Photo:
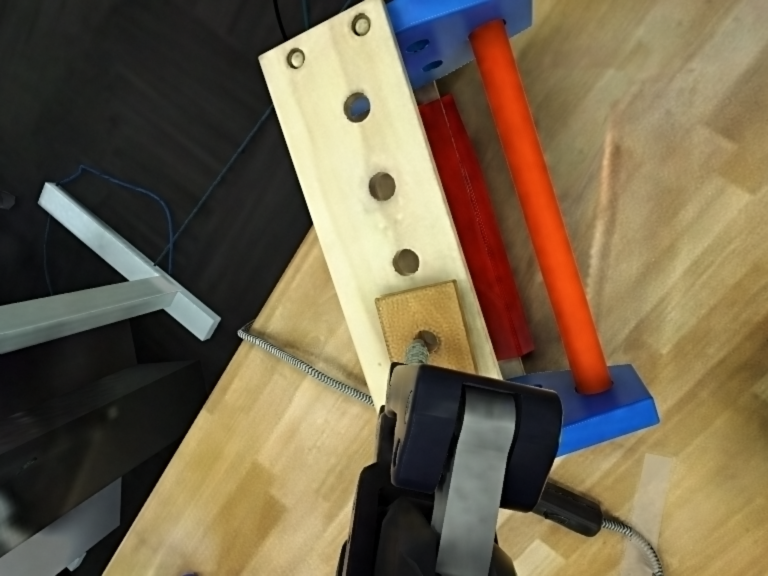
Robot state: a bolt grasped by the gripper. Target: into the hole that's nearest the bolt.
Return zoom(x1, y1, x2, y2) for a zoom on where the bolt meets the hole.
zoom(380, 280, 480, 380)
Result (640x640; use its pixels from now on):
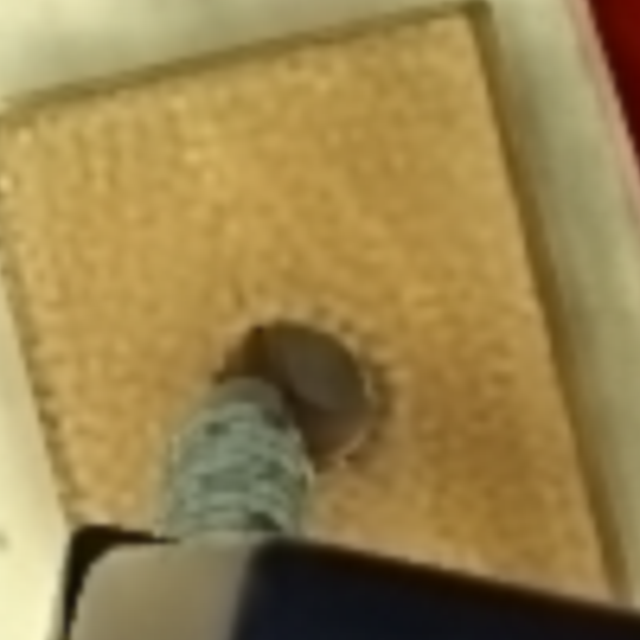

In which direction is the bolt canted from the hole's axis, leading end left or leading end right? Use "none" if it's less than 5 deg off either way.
left

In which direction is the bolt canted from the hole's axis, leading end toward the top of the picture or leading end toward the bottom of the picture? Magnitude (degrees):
up, 13.0 deg
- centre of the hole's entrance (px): (291, 401)
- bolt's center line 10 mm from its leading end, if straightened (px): (214, 456)
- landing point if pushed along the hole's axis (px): (267, 390)
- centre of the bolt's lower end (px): (245, 417)
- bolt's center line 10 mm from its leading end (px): (237, 486)
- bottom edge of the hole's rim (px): (290, 477)
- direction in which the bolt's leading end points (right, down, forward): [0.13, -0.39, 0.91]
